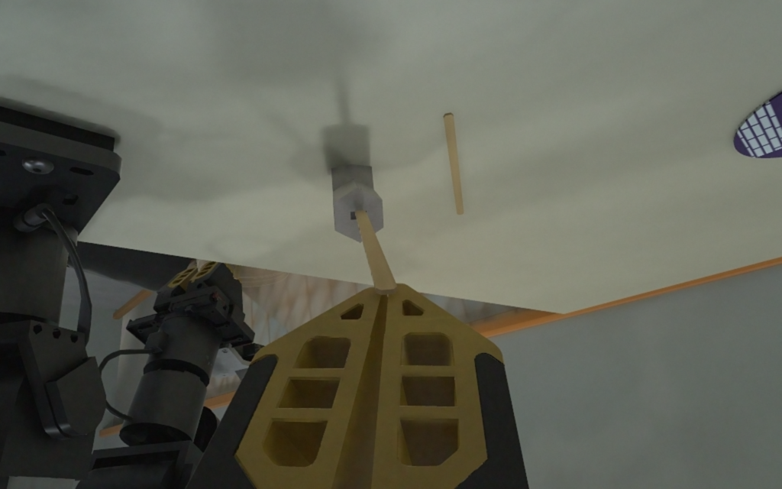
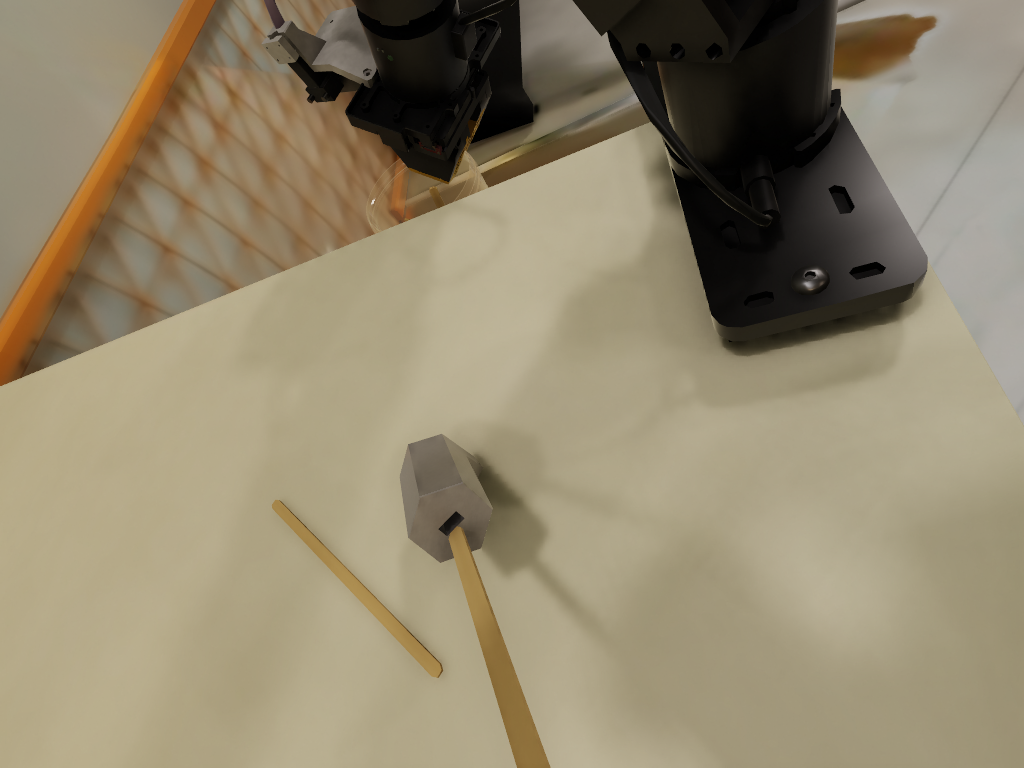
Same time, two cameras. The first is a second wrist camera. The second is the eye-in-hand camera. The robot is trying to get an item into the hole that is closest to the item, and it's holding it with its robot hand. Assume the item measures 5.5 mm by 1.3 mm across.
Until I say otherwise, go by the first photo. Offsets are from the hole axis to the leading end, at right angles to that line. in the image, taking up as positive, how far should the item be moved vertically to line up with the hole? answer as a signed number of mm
-2.1 mm

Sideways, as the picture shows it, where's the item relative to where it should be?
Too far right
